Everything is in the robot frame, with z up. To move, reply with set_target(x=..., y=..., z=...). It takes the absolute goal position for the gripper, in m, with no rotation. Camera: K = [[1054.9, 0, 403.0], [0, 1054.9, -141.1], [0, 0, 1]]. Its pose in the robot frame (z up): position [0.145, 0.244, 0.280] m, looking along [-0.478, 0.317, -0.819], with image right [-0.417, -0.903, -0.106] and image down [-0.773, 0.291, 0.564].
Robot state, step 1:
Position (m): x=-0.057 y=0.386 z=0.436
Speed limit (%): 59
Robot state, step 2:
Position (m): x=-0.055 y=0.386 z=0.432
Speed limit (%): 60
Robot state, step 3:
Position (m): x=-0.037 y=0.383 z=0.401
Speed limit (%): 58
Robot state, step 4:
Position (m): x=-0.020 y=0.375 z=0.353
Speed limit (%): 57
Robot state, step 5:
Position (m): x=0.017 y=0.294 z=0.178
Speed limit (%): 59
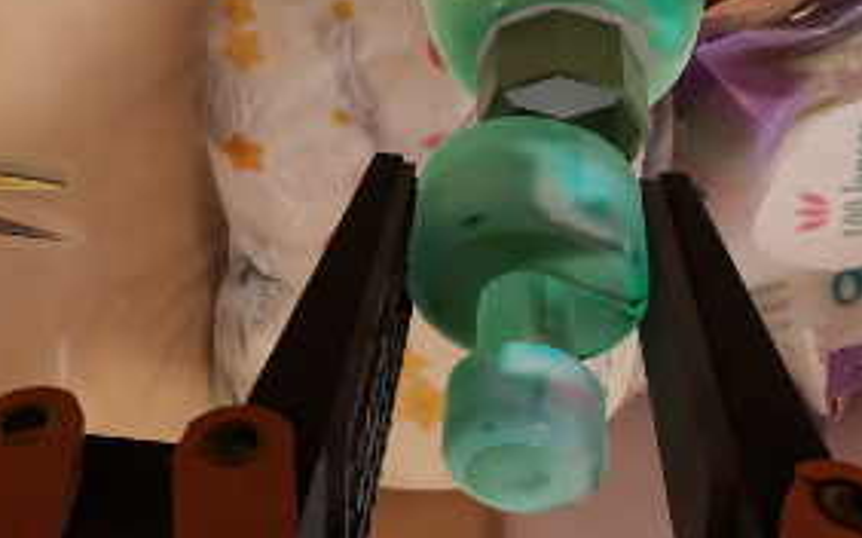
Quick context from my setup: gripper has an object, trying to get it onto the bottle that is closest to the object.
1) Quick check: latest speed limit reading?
59%
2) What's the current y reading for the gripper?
0.294 m
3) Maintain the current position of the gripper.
set_target(x=0.017, y=0.294, z=0.178)
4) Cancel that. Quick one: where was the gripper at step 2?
x=-0.055 y=0.386 z=0.432
